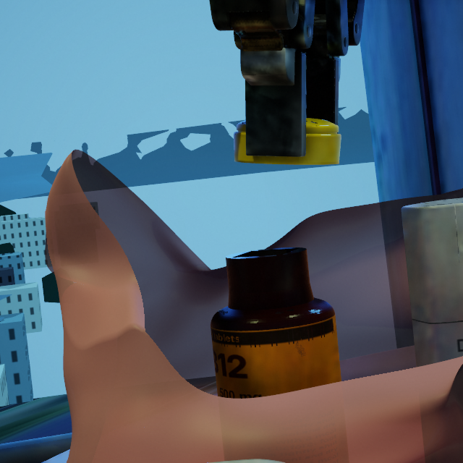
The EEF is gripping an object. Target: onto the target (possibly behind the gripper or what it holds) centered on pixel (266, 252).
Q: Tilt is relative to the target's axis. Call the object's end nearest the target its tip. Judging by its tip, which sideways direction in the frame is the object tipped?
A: Left

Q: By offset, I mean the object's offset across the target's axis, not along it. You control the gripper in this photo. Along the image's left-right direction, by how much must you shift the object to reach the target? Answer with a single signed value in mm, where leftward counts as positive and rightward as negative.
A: +11.3 mm

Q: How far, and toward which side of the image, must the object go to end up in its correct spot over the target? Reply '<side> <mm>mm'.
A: left 11.3mm

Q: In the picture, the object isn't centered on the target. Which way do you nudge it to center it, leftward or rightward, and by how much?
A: Leftward, 11.3 mm

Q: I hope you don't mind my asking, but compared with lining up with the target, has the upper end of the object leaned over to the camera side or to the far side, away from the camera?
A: Camera side
